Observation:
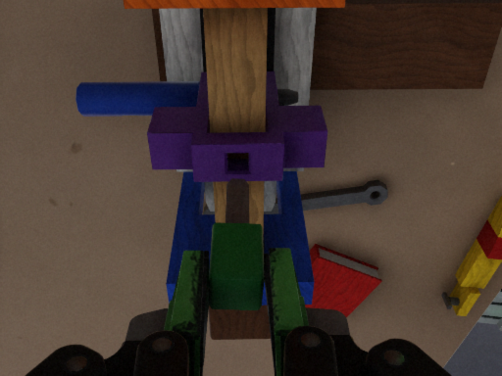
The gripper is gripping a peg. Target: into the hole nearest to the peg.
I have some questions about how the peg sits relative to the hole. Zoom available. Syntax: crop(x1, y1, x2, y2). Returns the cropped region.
crop(190, 120, 310, 240)
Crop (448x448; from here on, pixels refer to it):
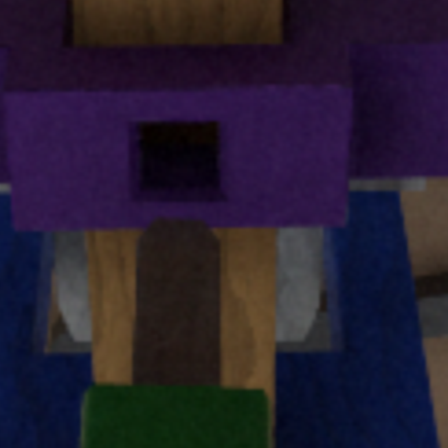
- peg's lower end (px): (178, 236)
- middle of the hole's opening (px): (178, 160)
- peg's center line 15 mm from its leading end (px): (176, 339)
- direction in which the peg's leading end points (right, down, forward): [-0.01, -0.64, 0.77]
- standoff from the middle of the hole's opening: 13.0 mm
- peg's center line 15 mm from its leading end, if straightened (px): (177, 333)
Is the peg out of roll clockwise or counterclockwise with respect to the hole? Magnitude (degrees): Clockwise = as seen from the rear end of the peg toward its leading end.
3 degrees clockwise
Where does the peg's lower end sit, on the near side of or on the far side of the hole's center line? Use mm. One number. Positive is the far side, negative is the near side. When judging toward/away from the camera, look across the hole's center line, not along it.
0.3
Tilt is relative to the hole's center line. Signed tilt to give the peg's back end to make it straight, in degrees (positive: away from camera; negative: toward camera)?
-3°
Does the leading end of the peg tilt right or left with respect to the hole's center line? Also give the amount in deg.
0 degrees
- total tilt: 3 degrees
